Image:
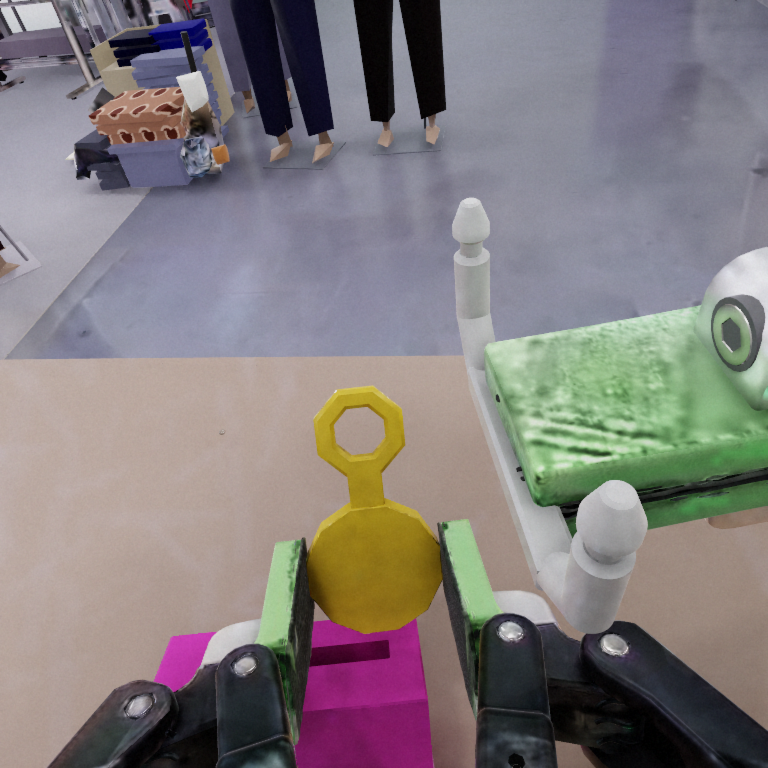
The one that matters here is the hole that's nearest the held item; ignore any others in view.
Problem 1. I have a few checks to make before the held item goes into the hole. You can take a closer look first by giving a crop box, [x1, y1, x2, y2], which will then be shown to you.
[70, 280, 540, 750]
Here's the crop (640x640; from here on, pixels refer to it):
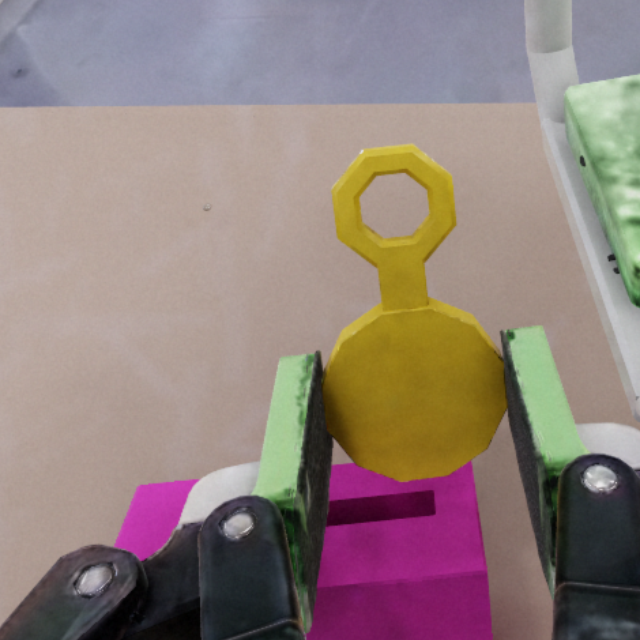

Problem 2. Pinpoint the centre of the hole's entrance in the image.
(346, 511)

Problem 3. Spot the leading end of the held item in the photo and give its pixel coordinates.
(423, 471)

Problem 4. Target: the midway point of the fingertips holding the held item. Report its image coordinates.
(414, 383)

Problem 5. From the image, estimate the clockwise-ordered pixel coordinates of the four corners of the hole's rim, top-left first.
(260, 508), (433, 489), (435, 515), (255, 534)

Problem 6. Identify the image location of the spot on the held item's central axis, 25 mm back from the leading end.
(411, 356)

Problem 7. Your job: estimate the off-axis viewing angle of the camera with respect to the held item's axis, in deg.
57

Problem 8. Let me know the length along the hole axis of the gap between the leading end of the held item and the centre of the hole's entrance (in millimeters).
7.9

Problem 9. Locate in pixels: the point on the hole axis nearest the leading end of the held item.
(341, 481)

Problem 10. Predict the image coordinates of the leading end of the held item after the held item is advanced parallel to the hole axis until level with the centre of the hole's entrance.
(427, 501)

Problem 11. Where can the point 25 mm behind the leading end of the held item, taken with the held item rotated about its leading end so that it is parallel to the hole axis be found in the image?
(412, 368)

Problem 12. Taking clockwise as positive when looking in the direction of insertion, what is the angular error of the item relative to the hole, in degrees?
-2°

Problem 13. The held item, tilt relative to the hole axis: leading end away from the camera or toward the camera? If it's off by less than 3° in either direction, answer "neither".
Toward

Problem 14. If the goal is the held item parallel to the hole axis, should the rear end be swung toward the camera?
Yes
